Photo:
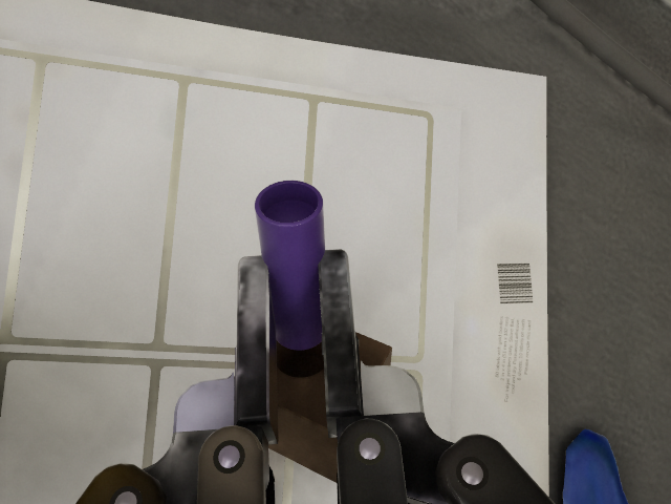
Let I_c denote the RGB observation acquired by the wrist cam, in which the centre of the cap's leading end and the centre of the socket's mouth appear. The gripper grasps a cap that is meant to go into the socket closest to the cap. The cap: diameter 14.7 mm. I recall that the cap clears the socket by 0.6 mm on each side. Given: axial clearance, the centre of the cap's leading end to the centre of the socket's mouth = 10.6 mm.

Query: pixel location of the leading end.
(300, 327)
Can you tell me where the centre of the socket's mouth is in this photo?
(301, 352)
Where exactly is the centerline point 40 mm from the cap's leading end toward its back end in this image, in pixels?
(290, 215)
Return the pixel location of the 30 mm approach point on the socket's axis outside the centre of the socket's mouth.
(295, 280)
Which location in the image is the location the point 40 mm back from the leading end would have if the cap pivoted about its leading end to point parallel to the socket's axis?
(290, 215)
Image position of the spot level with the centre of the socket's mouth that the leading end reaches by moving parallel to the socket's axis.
(302, 350)
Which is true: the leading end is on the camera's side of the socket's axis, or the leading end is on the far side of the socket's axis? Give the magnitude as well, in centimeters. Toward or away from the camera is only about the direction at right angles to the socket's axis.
Far side, 0.1 cm
